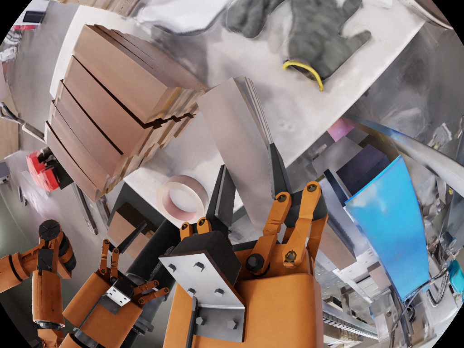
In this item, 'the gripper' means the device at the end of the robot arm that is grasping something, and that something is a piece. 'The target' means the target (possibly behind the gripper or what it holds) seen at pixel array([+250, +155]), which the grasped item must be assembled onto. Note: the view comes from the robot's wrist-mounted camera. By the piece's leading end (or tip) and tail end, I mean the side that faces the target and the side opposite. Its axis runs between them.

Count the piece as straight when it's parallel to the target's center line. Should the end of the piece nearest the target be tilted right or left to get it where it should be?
left
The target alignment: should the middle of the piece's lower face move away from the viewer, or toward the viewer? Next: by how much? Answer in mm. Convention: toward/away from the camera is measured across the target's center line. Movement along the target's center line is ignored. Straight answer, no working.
1.2 mm toward
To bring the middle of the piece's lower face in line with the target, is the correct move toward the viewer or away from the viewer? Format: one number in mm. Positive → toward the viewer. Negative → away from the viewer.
1.2
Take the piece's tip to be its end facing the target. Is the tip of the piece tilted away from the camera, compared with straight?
Yes
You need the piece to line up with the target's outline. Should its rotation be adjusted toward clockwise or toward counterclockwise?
It should be adjusted toward clockwise.
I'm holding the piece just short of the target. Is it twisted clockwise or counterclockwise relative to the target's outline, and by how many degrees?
Counterclockwise, 8 degrees.
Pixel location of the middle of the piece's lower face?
(254, 165)
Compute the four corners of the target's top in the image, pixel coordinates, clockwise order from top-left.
(204, 90), (242, 74), (287, 211), (254, 218)
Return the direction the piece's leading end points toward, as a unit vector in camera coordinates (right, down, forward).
[0.35, -0.25, 0.90]
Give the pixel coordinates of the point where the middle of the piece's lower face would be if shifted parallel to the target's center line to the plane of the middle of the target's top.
(256, 158)
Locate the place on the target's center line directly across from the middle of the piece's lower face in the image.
(248, 162)
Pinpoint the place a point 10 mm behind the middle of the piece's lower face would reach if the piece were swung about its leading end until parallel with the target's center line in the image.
(253, 169)
